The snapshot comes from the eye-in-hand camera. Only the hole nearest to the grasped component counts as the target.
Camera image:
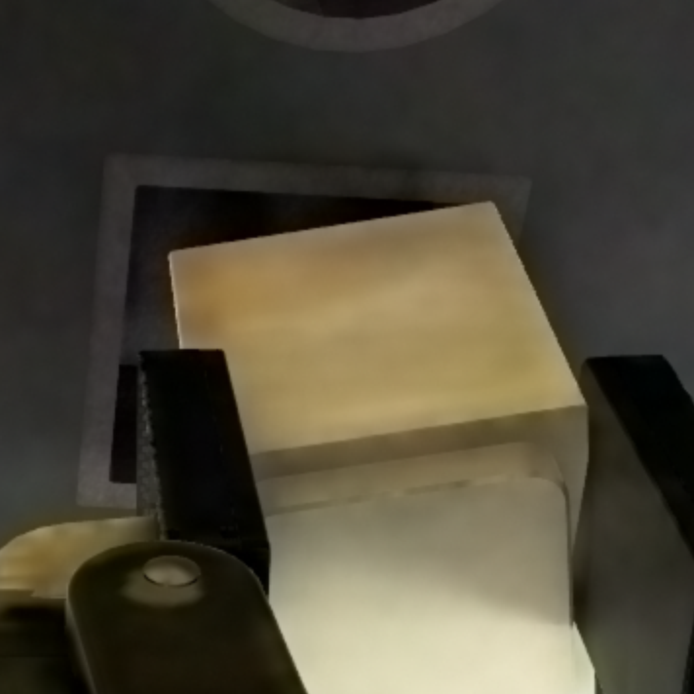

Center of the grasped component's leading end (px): (344, 364)
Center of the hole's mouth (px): (292, 350)
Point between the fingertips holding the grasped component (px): (384, 461)
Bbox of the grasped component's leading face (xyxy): [167, 199, 508, 515]
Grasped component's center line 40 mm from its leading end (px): (407, 601)
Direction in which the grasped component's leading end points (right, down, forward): [-0.02, -0.54, 0.84]
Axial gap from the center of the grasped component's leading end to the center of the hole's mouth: 10.0 mm
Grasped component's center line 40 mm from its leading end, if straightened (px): (401, 609)
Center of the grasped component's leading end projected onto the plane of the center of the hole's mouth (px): (332, 315)
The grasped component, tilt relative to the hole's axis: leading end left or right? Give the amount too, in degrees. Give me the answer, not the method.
Left, 0.9 degrees
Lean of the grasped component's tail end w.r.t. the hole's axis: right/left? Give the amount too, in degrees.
Right, 0.9 degrees
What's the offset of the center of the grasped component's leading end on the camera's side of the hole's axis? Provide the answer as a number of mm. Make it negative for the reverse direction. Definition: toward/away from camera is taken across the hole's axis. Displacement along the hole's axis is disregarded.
3.1
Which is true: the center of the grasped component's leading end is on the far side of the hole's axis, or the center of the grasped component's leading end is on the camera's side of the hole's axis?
Camera's side
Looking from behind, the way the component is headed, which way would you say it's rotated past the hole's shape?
Counterclockwise.
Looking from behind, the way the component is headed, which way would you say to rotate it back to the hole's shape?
Clockwise.
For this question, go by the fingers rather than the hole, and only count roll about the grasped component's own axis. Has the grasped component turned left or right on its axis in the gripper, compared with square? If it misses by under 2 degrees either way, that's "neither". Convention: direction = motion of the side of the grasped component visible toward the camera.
Left
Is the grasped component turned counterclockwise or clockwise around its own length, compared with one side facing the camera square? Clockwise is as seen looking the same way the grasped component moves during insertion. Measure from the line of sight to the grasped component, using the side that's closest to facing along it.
Clockwise
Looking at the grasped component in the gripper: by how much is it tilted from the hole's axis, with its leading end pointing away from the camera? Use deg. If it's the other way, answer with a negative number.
1.1
